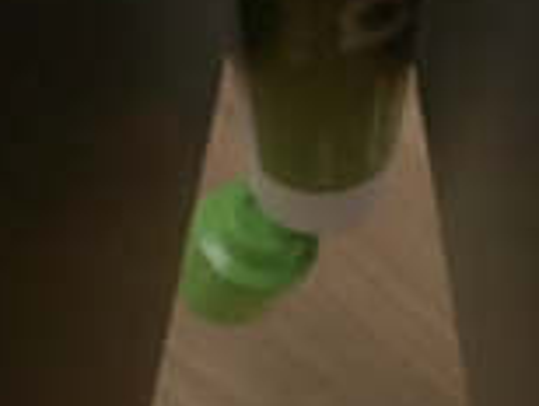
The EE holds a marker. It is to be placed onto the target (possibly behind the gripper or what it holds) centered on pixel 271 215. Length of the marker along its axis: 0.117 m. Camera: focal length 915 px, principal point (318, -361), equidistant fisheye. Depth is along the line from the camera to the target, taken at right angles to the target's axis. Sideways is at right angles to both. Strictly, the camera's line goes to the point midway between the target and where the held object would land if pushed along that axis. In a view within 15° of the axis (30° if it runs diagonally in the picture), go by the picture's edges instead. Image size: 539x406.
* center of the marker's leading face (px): (321, 173)
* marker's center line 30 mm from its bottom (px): (320, 49)
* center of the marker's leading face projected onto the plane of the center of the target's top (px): (304, 196)
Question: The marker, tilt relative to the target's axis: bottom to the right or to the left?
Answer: right
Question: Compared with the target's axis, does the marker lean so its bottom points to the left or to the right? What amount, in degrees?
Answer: right, 13.3°
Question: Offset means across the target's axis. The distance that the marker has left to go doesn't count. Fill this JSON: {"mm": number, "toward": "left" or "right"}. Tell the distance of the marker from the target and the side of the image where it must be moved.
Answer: {"mm": 2, "toward": "left"}
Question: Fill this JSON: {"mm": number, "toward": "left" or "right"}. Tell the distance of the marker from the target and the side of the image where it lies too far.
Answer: {"mm": 2, "toward": "right"}
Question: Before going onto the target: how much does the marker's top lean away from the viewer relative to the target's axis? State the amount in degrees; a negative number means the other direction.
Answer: -8.4
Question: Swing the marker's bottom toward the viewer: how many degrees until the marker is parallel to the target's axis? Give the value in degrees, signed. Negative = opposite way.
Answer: 8.4
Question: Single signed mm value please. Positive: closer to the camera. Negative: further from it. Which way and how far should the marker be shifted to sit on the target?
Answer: 5
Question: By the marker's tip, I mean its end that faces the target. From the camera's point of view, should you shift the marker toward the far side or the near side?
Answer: The near side
